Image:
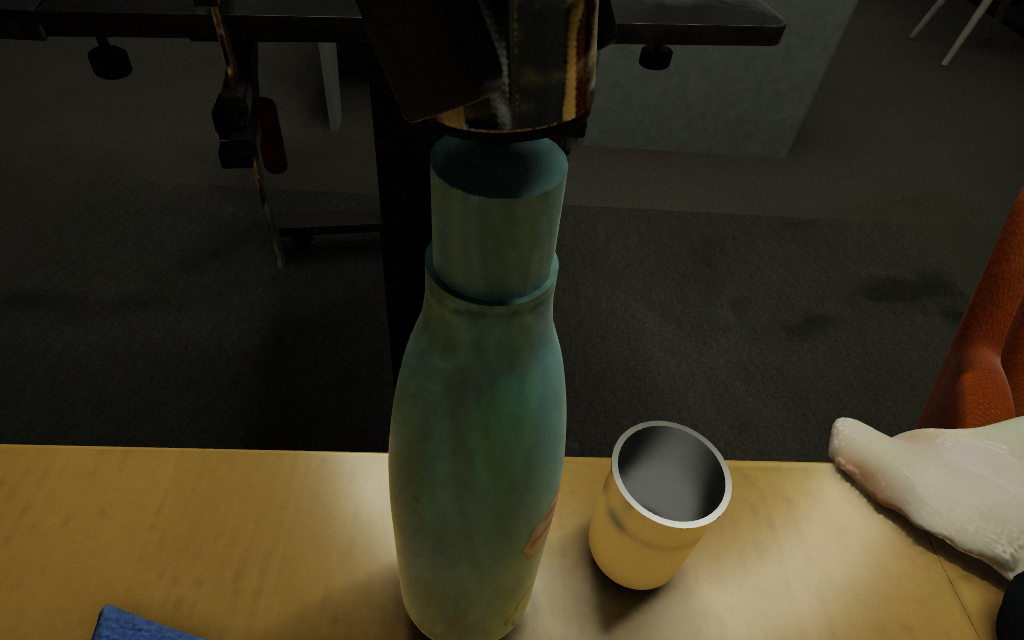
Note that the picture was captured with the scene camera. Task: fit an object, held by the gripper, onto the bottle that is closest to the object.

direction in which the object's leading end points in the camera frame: [0.06, 0.77, 0.64]

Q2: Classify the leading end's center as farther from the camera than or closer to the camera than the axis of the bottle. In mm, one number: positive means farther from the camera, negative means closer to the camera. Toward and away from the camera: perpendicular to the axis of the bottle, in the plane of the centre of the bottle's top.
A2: 2.4

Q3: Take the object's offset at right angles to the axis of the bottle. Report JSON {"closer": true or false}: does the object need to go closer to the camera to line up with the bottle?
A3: {"closer": true}
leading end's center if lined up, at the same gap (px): (502, 115)

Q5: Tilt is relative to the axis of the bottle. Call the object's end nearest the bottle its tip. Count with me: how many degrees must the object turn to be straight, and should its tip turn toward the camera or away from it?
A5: 6 degrees, away from the camera.

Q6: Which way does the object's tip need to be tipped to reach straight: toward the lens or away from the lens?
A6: Away from the lens, by 6°.

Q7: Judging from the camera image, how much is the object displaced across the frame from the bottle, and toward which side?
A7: 1.4 mm toward the right

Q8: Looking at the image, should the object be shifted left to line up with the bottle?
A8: Yes
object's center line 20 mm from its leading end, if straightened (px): (517, 15)
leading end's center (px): (509, 110)
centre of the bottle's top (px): (499, 157)

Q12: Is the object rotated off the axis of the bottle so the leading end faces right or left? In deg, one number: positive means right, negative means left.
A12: 8

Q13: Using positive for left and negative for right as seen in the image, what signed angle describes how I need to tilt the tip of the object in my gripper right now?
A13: 8°
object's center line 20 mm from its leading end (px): (503, 12)
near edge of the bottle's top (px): (495, 198)
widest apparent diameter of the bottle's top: 139 px
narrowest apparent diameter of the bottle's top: 74 px
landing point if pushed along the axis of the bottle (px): (505, 152)
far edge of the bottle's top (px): (502, 123)
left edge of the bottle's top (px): (429, 151)
